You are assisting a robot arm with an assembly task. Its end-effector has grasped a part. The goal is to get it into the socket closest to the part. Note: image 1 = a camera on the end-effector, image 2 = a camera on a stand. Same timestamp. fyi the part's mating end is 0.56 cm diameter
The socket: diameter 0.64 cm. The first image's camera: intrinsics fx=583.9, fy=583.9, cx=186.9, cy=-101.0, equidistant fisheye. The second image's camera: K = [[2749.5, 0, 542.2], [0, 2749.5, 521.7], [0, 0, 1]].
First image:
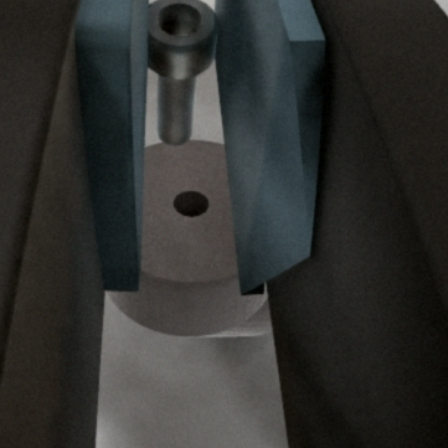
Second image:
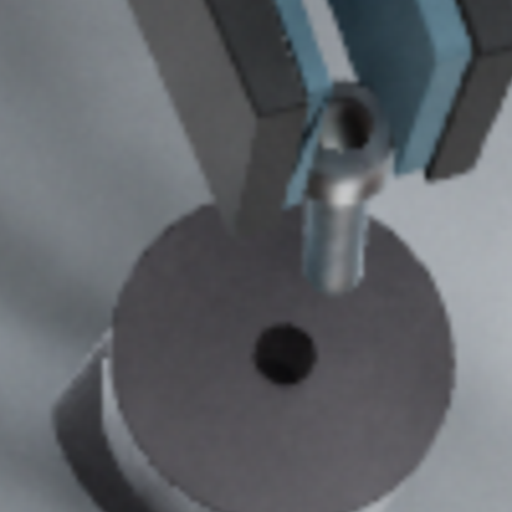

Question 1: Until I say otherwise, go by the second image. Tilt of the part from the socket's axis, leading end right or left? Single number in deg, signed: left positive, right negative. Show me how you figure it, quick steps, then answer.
Leading end at (332, 271)
20 mm back along its center line: (339, 160)
If it were straight, that would be at (361, 212)
The difference has a component of 21.5 px left
At about 11.39 px/mm, that's 21.5 / 11.39 = 1.9 mm
Its rear end leans asin(1.9 / 20) = 5° that way, so its leading end points right
=> -5
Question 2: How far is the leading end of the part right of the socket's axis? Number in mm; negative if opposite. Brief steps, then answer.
Leading end at (332, 271), socket at (284, 354)
Gap along the axis ≈ 20.4 mm
Pushed straight in, it lands at (307, 322)
Its miss has a component of 22.3 px right
Scale that way ≈ 9.87 px/mm
Offset = 22.3 / 9.87 = 2.3 mm
=> 2.3
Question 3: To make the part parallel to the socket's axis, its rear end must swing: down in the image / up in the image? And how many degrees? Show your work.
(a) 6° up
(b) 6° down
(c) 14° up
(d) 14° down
Leading end at (332, 271)
20 mm back along its center line: (339, 160)
If it were straight, that would be at (361, 212)
The difference has a component of 53.3 px up in the image
At about 11.03 px/mm, that's 53.3 / 11.03 = 4.8 mm
Its rear end leans asin(4.8 / 20) = 14° that way, so its leading end points down in the image
=> d
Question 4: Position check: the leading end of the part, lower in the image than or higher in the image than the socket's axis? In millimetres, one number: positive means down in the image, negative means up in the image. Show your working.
Leading end at (332, 271), socket at (284, 354)
Gap along the axis ≈ 20.4 mm
Pushed straight in, it lands at (307, 322)
Its miss has a component of 33.1 px up in the image
Scale that way ≈ 9.62 px/mm
Offset = 33.1 / 9.62 = 3.4 mm
=> -3.4
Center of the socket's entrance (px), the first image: (191, 203)
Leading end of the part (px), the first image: (174, 132)
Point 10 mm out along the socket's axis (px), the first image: (192, 166)
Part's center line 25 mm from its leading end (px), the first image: (179, 24)
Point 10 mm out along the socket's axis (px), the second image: (296, 331)
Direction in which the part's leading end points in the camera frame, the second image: [-0.10, 0.40, 0.91]
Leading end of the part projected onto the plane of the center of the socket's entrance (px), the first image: (172, 214)
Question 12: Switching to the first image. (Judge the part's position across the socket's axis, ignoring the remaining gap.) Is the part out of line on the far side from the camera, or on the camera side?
On the camera side, 2.6 mm.
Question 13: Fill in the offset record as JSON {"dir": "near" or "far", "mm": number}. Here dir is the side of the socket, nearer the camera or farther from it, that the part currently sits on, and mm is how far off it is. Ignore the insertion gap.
{"dir": "near", "mm": 2.6}
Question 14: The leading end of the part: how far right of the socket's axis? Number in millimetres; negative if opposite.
-3.2
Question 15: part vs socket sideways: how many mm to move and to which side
3.2 mm, right
